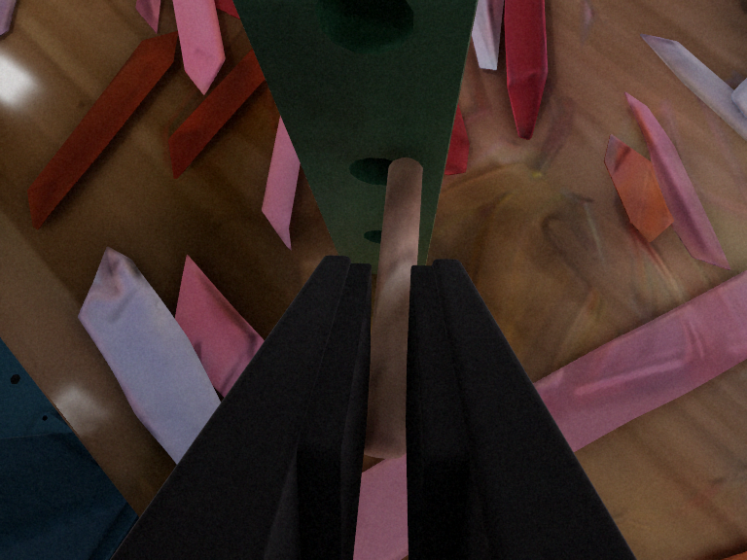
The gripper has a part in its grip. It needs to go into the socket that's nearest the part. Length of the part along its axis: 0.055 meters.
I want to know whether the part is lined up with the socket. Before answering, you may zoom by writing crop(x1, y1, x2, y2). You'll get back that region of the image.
crop(280, 60, 570, 350)
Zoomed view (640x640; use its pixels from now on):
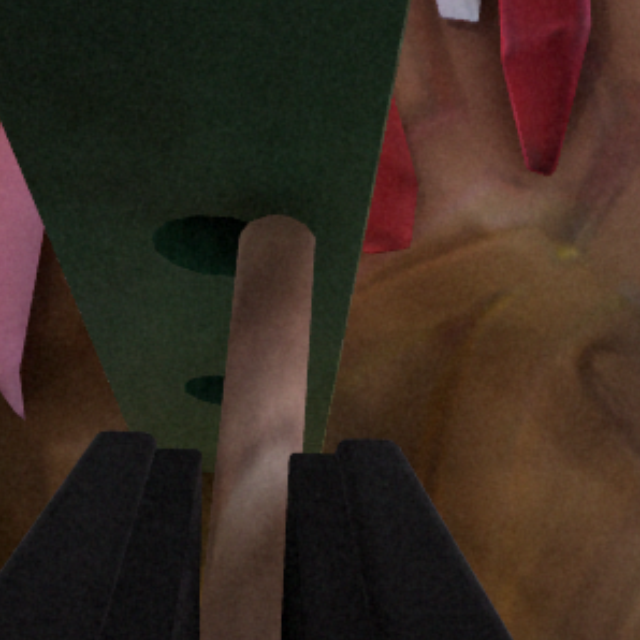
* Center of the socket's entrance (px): [217, 247]
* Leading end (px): [277, 236]
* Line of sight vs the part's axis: 47.7 deg
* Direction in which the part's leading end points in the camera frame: [0.09, -0.87, 0.49]
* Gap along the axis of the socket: 2.4 mm
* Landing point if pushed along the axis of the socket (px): [280, 212]
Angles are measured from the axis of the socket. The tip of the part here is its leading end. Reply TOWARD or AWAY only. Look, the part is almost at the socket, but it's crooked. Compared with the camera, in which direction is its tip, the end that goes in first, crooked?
AWAY
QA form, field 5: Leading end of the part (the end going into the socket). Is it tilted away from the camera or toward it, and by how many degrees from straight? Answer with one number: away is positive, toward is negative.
15.5°
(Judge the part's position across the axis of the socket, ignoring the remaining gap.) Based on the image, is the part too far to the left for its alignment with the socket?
No
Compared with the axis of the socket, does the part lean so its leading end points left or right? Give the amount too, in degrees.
Left, 0.2 deg
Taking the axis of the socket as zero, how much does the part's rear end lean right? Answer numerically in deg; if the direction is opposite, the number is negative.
0.2
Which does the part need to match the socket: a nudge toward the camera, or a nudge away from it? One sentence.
It needs a nudge away from the camera.
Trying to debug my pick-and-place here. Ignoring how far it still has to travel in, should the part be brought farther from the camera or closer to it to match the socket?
Farther
